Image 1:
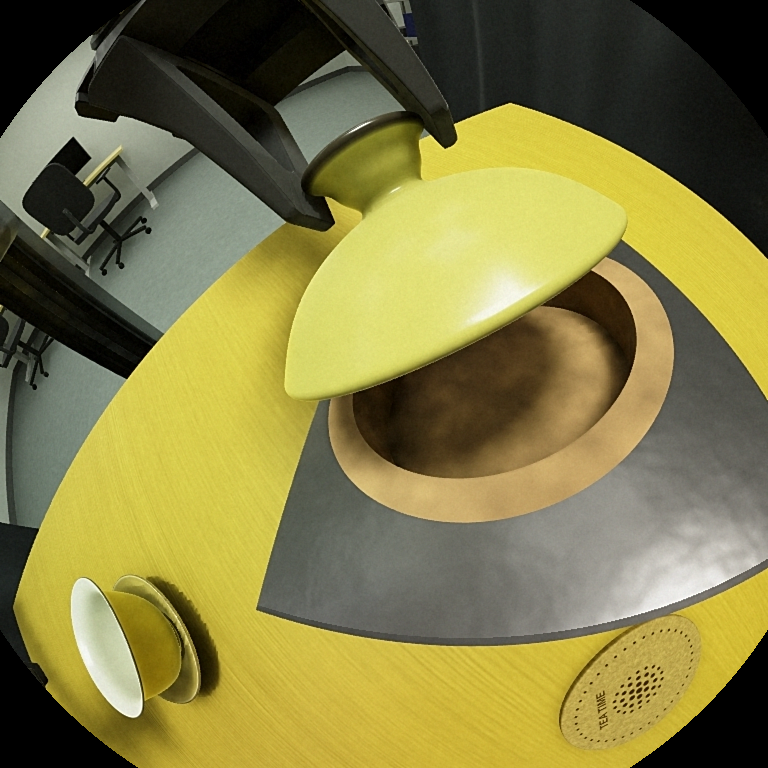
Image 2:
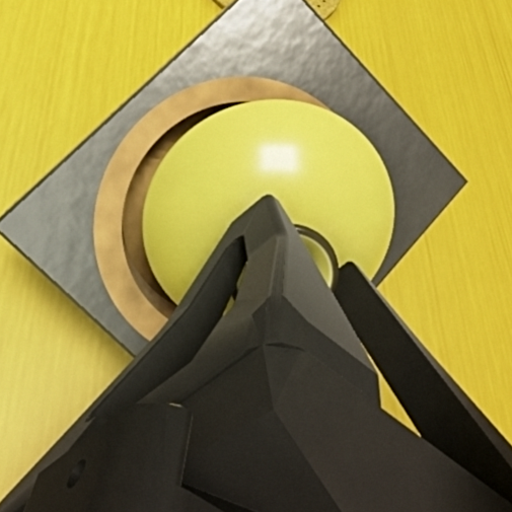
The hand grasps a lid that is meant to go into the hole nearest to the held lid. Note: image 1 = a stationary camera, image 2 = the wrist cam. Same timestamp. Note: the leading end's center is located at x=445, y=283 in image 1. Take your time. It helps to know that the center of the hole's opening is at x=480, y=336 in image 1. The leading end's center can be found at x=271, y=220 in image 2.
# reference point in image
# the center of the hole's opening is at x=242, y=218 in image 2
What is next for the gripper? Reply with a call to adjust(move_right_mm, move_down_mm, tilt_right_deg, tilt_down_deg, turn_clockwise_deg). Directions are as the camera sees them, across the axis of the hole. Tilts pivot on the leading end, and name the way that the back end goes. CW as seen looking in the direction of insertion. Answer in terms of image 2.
adjust(-5.0, 3.3, 7, -14, 0)
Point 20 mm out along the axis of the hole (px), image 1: x=449, y=271
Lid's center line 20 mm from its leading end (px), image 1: x=394, y=200
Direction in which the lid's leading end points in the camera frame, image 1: [0.53, 0.78, 0.34]
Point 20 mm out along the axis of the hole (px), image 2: x=255, y=231
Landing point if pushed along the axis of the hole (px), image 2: x=257, y=207
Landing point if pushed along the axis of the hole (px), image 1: x=479, y=352

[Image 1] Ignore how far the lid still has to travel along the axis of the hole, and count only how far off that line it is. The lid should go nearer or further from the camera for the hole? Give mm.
Further, 5.6 mm.
